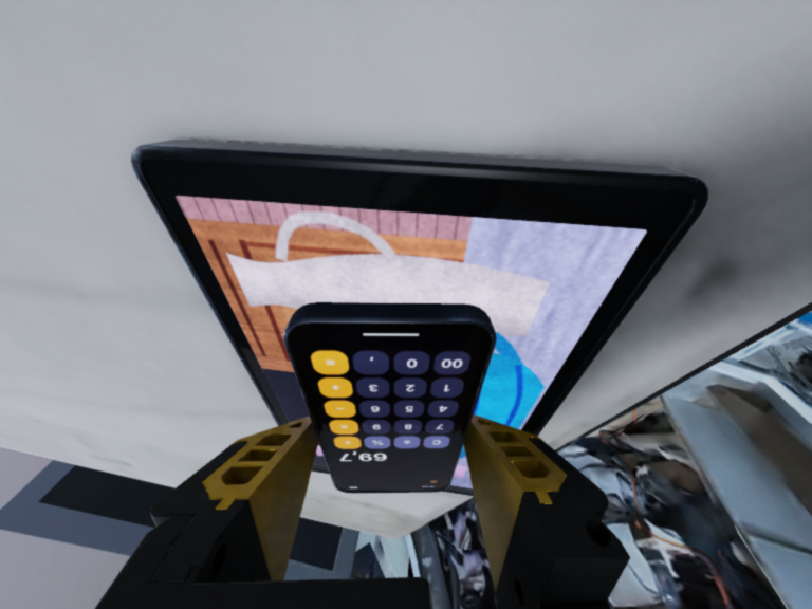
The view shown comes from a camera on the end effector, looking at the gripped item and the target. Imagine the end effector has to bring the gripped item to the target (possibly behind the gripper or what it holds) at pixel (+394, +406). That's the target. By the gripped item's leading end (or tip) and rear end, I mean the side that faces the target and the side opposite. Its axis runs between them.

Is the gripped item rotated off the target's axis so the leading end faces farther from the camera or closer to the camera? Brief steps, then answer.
If it were straight, the gripped item would be seen about 62° from end-on
It's seen about 60° from end-on
Its rear end leans 62 - 60 = 2° closer to the camera, so its leading end points farther from the camera
Answer: Farther
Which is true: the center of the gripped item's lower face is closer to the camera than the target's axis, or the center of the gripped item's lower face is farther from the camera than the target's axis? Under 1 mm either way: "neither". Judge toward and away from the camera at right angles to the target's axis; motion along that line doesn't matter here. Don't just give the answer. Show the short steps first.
Leading end at [392, 416], target at [394, 406]
Gap along the axis ≈ 10.9 mm
Pushed straight on, it lands at [395, 397]
Its miss has a component of 8.9 px closer to the camera
Scale that way ≈ 0.94 px/mm
Offset = 8.9 / 0.94 = 9.5 mm
Answer: Closer
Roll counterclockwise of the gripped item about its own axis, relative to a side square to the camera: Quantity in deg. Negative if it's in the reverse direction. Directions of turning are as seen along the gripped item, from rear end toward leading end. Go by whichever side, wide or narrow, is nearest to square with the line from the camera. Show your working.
Across its leading end, its midline runs from [321, 416] to [462, 415]
Square to the camera, that would run from [321, 415] to [462, 416]
So it's rolled about 1° counterclockwise
Answer: 1
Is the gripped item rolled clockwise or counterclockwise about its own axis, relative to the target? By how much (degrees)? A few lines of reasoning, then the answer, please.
Across its leading end, its midline runs from [321, 416] to [462, 415]
Matched to the target, that would run from [321, 416] to [462, 415]
So it's rolled about 0°
Answer: 0°
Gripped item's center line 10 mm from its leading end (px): [392, 434]
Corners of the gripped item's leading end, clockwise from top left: [286, 299], [494, 301], [446, 474], [339, 475]
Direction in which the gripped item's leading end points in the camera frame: [-0.02, -0.60, 0.80]
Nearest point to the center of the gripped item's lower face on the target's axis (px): [391, 424]
